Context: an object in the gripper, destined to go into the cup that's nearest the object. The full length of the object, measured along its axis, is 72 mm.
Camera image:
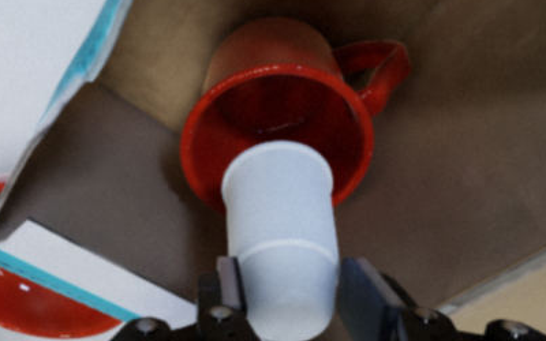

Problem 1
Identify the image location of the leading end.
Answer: (276, 184)
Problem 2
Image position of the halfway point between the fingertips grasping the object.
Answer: (286, 280)
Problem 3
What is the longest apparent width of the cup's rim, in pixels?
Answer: 178 px
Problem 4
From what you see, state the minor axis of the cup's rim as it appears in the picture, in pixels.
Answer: 146 px
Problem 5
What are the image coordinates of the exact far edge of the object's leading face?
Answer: (277, 223)
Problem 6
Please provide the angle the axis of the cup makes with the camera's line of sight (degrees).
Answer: 34°
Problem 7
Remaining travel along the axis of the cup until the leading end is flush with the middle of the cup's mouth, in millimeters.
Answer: 31 mm
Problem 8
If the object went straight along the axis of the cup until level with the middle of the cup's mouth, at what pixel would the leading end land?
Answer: (274, 144)
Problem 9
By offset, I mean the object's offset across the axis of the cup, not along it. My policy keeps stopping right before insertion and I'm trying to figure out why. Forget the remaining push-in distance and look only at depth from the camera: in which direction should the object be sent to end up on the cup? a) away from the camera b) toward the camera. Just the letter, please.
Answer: a
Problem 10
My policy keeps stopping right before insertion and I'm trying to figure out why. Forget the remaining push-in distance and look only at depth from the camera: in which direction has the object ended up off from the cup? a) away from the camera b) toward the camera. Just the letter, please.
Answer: b
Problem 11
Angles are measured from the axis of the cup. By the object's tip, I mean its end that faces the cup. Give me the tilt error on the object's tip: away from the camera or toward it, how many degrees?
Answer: Toward the camera, 2°
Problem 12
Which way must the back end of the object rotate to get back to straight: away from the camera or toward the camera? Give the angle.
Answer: Toward the camera, 2°
